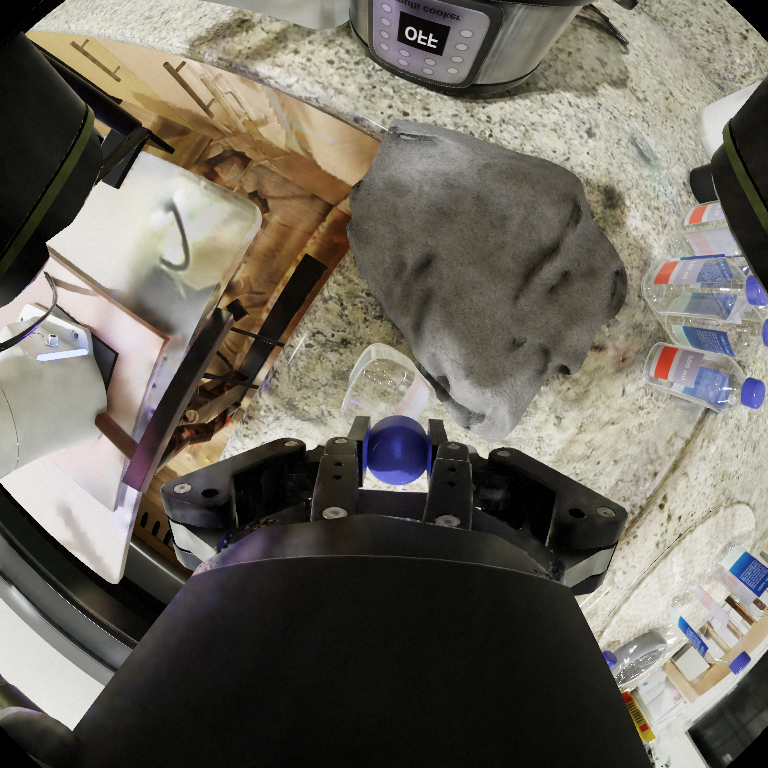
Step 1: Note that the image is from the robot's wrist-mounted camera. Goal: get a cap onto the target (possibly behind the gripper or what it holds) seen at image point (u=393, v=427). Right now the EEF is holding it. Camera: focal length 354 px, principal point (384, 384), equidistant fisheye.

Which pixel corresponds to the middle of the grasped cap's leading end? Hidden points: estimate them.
(397, 443)
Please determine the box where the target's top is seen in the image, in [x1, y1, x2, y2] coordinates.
[372, 407, 414, 447]
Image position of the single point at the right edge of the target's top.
(414, 423)
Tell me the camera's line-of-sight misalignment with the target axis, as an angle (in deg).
19
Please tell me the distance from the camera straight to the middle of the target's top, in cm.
21.1 cm
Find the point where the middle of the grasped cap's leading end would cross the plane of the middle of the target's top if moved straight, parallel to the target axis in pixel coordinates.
(393, 425)
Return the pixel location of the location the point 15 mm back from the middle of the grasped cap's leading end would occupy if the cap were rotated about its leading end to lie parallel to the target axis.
(399, 455)
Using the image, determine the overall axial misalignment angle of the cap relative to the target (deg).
5
